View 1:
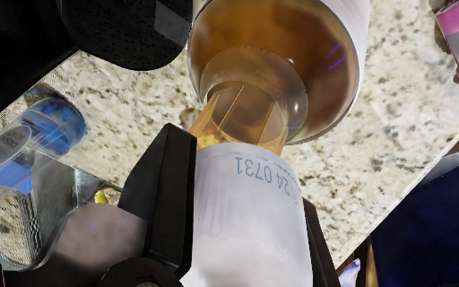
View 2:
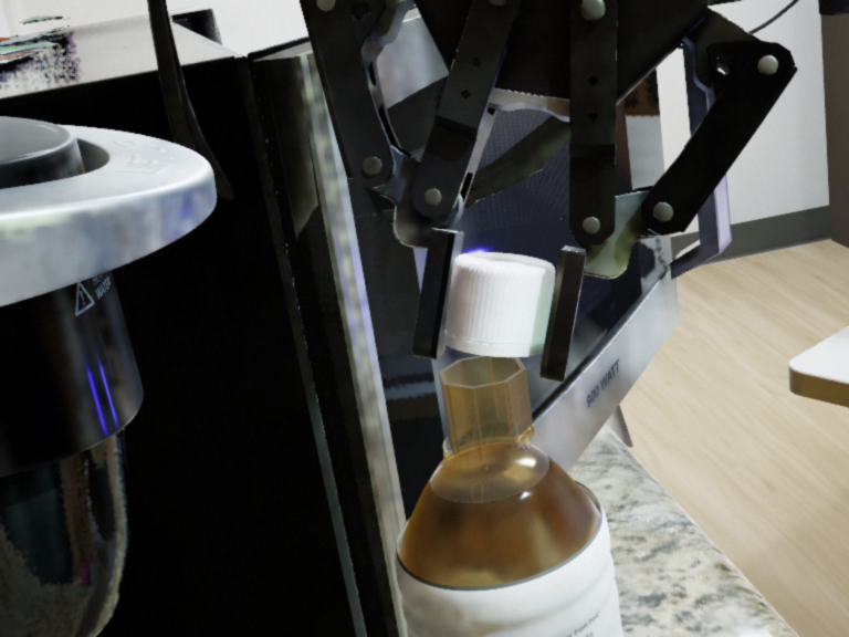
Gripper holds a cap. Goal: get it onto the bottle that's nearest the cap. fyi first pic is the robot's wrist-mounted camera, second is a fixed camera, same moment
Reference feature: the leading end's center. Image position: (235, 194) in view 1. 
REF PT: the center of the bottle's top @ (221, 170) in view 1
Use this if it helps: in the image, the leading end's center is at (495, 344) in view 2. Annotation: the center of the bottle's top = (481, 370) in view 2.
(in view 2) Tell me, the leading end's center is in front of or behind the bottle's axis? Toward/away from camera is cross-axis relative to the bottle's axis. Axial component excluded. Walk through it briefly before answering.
View 2: leading end at (495, 344), bottle at (481, 370)
View 1: leading end at (235, 194), bottle at (221, 170)
Let g be the gap along the axis, d the offset away from view 2's camera, and s the offset to the right in view 2
s ≈ 5.1 mm
In view 2 it looks 6.7 mm out along the axis: 0.93 g + 0.37 d = 6.7
In view 1 it looks 3.4 mm out along the axis: 0.71 g - 0.7 d + 0.08 s = 3.4
Solving: g = 6.3 mm, d = 2.2 mm
Answer: behind
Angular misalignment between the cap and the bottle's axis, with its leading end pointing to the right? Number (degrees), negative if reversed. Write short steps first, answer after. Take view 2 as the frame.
Leading end at (495, 344)
20 mm back along its center line: (501, 276)
If it were straight, that would be at (486, 279)
The difference has a component of 15.1 px to the right
At about 3.52 px/mm, that's 15.1 / 3.52 = 4.3 mm
Its rear end leans asin(4.3 / 20) = 12° that way, so its leading end points to the left
Answer: -12
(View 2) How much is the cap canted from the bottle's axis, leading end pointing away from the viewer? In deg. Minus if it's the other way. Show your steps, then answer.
If it were straight, the cap would be seen about 69° from end-on
It's seen about 77° from end-on
Its rear end leans 77 - 69 = 8° away from the viewer, so its leading end points toward the viewer
Answer: -8
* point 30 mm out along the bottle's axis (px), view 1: (169, 272)
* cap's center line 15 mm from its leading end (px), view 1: (230, 247)
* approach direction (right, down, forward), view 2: [0.15, 0.93, 0.32]
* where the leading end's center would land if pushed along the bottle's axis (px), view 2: (498, 365)
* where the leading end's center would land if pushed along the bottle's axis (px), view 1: (242, 176)
